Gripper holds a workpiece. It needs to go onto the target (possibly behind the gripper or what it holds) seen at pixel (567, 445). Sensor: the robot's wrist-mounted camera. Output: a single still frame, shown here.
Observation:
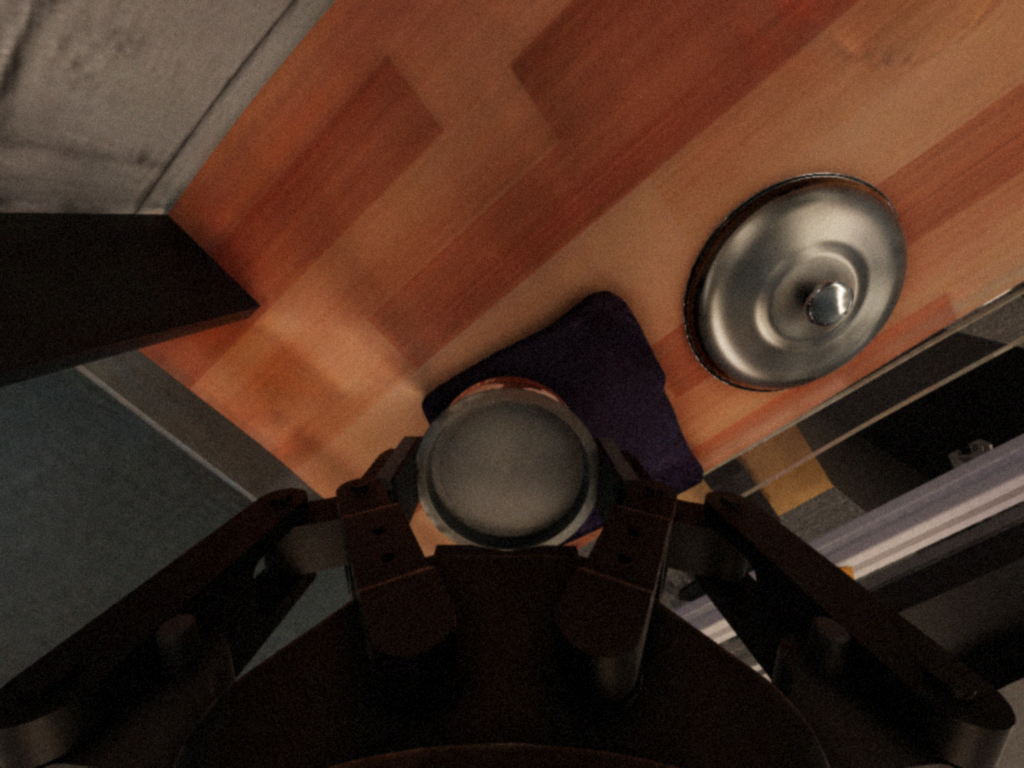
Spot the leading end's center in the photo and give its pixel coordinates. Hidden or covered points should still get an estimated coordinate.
(508, 444)
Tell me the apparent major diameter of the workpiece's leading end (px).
140
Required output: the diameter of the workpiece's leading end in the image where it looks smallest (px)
130
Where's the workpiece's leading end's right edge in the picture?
(578, 434)
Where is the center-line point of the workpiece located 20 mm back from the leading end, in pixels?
(507, 465)
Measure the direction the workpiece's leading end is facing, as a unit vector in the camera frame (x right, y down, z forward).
[0.00, -0.25, 0.97]
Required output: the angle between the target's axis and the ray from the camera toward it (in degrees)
33.0
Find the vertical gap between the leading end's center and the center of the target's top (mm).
8.3
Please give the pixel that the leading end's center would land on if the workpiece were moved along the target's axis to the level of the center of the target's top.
(508, 434)
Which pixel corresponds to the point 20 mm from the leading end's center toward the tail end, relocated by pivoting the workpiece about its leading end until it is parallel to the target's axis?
(508, 471)
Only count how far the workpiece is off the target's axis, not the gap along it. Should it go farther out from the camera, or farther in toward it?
Farther out from the camera, 9.9 mm.
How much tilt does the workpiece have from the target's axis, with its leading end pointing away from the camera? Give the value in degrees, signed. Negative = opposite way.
8.5
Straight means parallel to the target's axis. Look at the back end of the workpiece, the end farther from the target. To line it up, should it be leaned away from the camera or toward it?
Away
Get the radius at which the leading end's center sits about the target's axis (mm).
28.1
